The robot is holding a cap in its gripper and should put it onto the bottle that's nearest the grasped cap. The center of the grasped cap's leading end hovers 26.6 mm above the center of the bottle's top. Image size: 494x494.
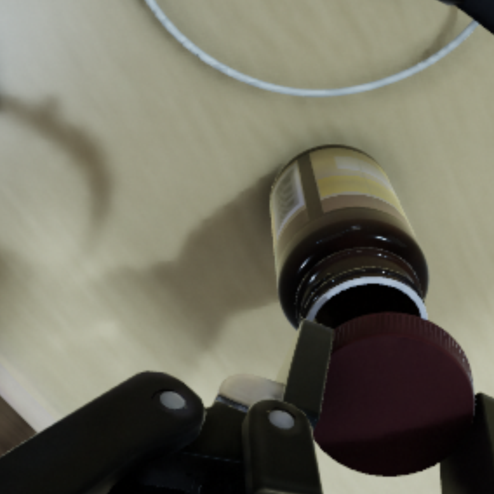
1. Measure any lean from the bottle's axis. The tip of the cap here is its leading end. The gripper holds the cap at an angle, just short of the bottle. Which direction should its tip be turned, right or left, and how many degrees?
Left, 9 degrees
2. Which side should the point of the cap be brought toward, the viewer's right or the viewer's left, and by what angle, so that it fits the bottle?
The viewer's left, 9°
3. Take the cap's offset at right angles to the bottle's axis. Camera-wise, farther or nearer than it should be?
Nearer
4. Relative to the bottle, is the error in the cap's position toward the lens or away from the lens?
Toward the lens
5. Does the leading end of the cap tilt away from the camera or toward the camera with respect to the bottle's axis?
Away
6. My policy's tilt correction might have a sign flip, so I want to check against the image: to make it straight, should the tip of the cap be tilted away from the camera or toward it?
The tip should be tilted toward the camera.
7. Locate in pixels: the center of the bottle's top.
[366, 331]
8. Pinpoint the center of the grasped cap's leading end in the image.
[388, 387]
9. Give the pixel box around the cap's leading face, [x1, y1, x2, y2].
[305, 311, 472, 452]
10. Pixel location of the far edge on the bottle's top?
[379, 376]
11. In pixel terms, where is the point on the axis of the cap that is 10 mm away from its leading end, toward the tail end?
[388, 410]
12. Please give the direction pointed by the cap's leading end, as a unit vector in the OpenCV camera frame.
[0.03, -0.49, 0.87]
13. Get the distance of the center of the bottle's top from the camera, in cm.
18.2 cm
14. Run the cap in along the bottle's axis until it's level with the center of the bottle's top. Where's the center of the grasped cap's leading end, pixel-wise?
[370, 322]
